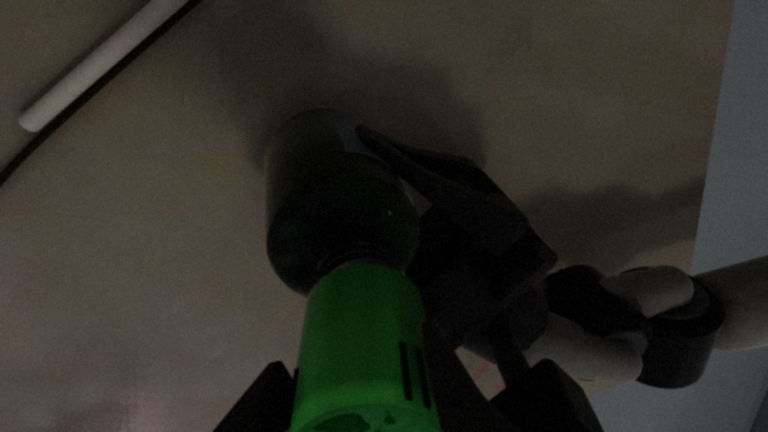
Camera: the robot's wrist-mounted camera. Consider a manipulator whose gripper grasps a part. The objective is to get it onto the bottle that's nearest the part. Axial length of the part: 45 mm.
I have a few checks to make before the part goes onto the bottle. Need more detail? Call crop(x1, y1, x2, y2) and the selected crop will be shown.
crop(210, 162, 480, 432)
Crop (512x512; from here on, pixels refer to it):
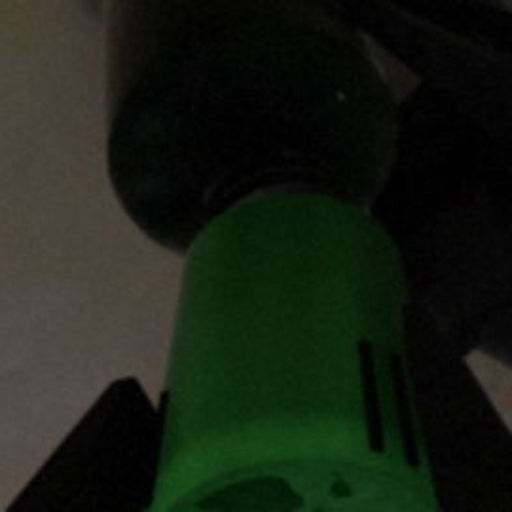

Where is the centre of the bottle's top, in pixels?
(283,241)

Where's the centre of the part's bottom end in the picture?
(292,280)

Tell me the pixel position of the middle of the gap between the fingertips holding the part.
(280,370)

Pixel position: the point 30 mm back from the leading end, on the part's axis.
(296,439)

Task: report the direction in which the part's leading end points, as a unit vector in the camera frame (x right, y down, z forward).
[-0.06, -0.50, 0.87]

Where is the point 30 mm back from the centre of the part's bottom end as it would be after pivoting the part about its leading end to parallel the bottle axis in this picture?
(338,442)

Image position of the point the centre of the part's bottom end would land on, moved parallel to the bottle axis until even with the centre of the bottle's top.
(280,236)

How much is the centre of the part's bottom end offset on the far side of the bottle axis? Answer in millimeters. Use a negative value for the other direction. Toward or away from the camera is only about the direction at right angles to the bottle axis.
-2

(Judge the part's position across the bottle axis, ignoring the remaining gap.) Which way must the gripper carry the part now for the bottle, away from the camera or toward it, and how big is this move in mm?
Away from the camera, 2 mm.

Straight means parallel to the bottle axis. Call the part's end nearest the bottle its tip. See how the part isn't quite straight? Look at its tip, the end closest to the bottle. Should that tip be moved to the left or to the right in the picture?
Left

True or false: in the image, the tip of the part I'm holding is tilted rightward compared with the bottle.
True

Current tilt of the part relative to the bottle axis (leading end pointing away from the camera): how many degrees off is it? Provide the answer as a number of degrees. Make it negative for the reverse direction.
6
